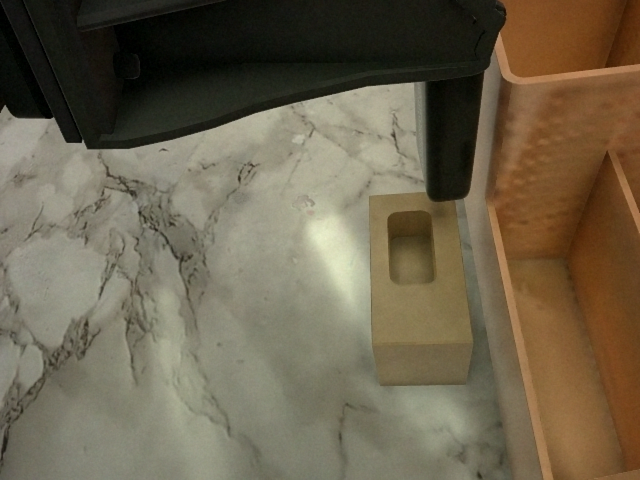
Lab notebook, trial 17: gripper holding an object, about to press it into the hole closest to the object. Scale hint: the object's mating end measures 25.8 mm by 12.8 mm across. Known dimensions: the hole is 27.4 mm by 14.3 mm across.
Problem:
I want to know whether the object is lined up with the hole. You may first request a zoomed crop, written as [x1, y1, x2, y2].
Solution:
[290, 40, 590, 340]
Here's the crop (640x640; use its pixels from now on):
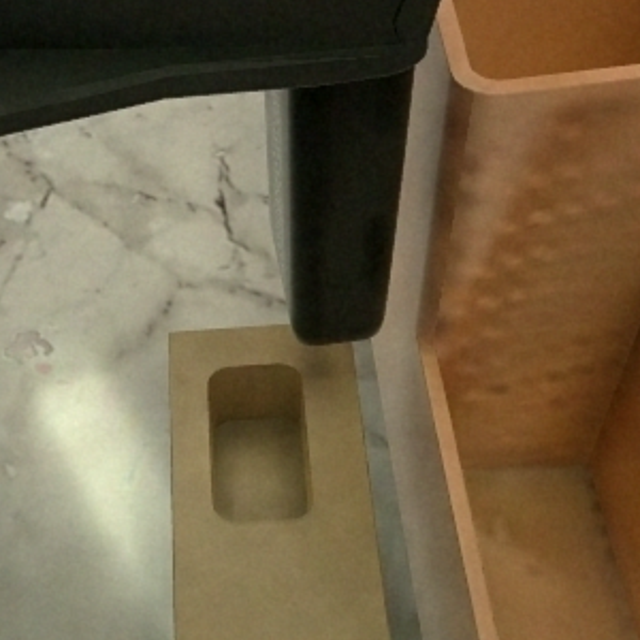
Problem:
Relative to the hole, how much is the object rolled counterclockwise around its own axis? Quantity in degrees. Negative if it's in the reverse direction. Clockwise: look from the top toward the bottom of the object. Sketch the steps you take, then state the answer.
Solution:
Across its bottom, its midline runs from (281, 288) to (368, 276)
Matched to the hole, that would run from (281, 286) to (368, 279)
So it's rolled about 5° counterclockwise
Final answer: 5
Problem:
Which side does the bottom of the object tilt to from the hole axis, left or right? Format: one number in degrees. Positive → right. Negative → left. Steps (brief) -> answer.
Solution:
Bottom at (324, 282)
30 mm back along its center line: (329, 115)
If it were straight, that would be at (331, 117)
The difference has a component of 2.2 px left
At about 8.62 px/mm, that's 2.2 / 8.62 = 0.3 mm
Its top leans asin(0.3 / 30) = 1° that way, so its bottom points right
Final answer: 1
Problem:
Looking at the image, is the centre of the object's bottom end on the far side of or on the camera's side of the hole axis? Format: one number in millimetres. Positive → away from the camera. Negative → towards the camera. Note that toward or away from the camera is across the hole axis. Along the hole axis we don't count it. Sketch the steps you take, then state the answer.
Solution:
Bottom at (324, 282), hole at (258, 439)
Gap along the axis ≈ 17.4 mm
Pushed straight in, it lands at (321, 357)
Its miss has a component of 82.5 px away from the camera
Scale that way ≈ 5.48 px/mm
Offset = 82.5 / 5.48 = 15.1 mm
Final answer: 15.1
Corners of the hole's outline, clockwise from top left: (206, 367), (300, 361), (315, 518), (212, 523)
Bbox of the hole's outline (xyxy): [206, 361, 315, 523]
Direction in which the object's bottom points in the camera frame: [0.16, 0.56, 0.81]
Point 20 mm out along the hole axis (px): (255, 357)
